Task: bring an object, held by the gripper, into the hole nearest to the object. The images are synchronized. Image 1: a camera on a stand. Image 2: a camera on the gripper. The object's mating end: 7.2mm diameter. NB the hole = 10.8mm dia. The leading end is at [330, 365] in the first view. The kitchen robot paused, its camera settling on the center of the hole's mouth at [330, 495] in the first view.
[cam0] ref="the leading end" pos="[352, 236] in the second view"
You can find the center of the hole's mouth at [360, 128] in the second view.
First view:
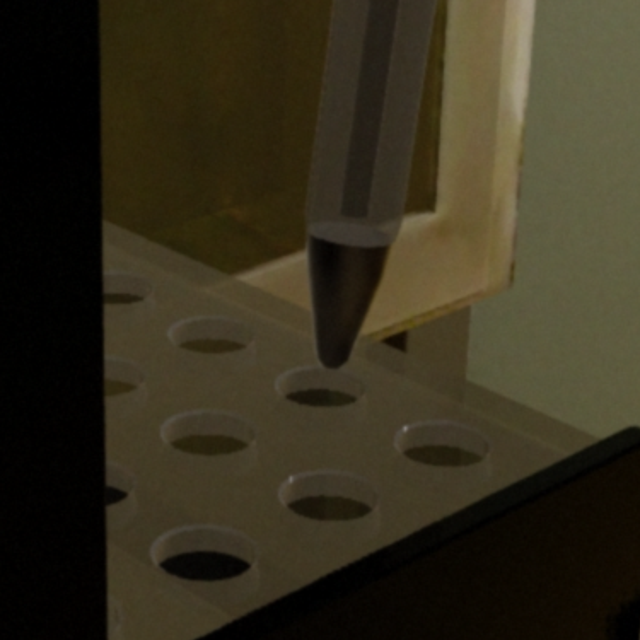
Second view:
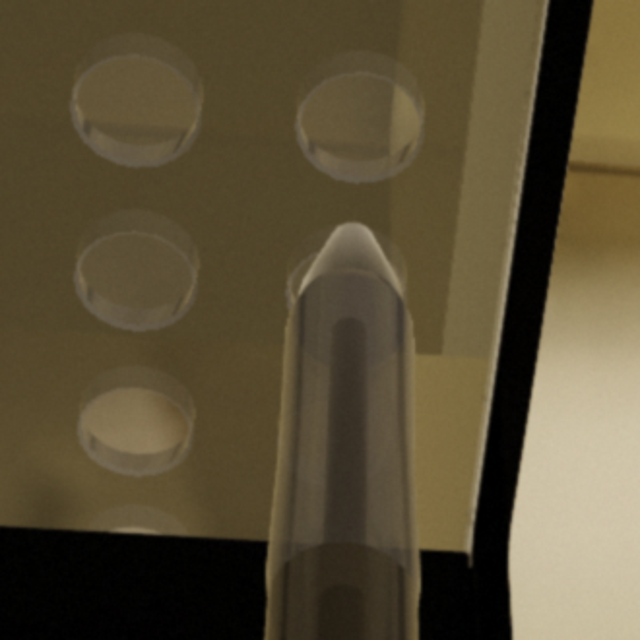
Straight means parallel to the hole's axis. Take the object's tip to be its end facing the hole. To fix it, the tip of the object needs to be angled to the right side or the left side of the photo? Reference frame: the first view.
It needs to be angled to the right side.
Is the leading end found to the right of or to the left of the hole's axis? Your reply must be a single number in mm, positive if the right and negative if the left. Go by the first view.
-0.4
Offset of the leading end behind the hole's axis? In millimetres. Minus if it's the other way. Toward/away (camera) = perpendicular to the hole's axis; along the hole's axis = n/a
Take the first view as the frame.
0.5
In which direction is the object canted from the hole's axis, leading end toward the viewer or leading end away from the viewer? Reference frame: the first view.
Toward
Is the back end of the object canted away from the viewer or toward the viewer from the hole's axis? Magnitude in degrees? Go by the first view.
Away, 7.9°
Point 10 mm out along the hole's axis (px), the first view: [332, 417]
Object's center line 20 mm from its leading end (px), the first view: [357, 188]
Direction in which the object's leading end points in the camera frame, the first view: [-0.11, 0.92, 0.37]
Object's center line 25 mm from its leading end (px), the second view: [348, 383]
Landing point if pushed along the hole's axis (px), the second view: [354, 127]
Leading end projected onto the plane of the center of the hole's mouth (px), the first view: [327, 493]
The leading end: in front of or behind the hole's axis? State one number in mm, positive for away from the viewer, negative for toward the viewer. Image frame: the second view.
-0.1
